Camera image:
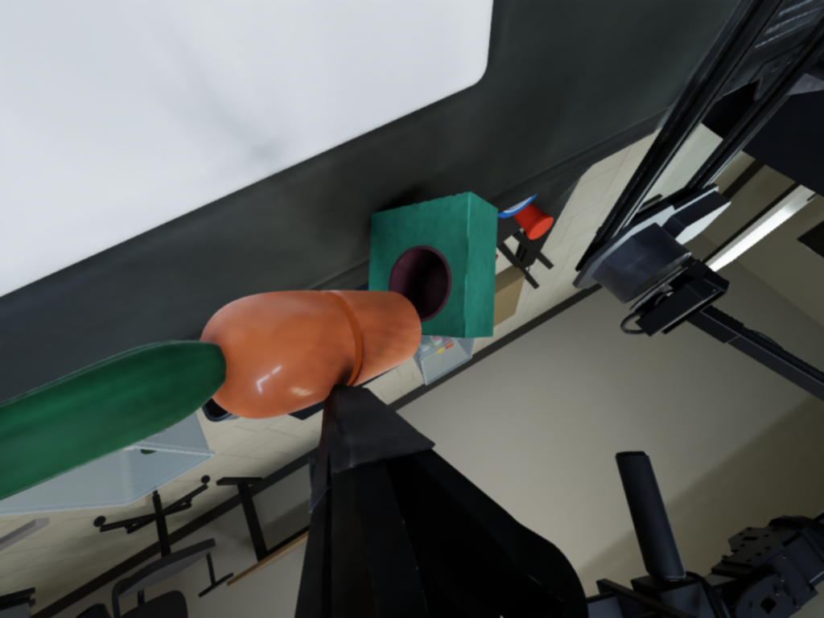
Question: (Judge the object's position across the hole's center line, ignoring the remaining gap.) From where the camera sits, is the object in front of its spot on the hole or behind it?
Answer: in front

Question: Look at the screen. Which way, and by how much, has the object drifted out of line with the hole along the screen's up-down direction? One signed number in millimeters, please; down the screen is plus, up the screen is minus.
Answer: +22.9 mm

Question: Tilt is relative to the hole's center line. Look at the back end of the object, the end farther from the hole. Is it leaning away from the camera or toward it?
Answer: Toward it

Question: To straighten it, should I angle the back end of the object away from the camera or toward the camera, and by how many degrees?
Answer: Away from the camera, 3.6 degrees

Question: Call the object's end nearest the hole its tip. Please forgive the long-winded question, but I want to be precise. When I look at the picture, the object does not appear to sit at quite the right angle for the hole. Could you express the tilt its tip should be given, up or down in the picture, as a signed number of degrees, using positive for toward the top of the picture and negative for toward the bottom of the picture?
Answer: -7.4°

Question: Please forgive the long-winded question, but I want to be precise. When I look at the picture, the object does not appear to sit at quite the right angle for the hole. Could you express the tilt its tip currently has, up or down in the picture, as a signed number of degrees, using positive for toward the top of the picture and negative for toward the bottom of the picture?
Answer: +7.4°

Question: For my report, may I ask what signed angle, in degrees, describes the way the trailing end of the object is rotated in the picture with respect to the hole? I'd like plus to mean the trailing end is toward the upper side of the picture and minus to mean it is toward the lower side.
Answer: -7.4°
